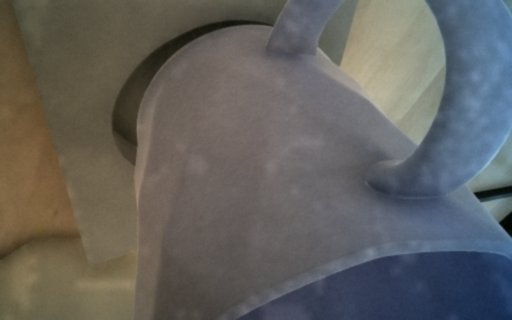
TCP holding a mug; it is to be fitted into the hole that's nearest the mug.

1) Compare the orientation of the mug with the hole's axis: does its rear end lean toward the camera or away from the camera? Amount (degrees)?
Toward, 15 deg

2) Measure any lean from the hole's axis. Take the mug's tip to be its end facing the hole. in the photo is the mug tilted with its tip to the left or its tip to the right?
right

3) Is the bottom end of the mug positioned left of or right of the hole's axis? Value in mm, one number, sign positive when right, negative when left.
6.3

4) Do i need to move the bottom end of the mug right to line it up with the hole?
No

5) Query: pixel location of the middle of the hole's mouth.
[215, 108]

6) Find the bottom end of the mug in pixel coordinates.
[241, 119]

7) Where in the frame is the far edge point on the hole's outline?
[244, 160]

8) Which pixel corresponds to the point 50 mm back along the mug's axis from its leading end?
[283, 219]

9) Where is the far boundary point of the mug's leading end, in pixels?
[274, 184]

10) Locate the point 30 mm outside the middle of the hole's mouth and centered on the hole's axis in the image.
[248, 171]

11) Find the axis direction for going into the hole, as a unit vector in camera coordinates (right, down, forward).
[-0.40, -0.72, 0.57]

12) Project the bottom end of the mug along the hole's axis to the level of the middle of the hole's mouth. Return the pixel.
[231, 100]
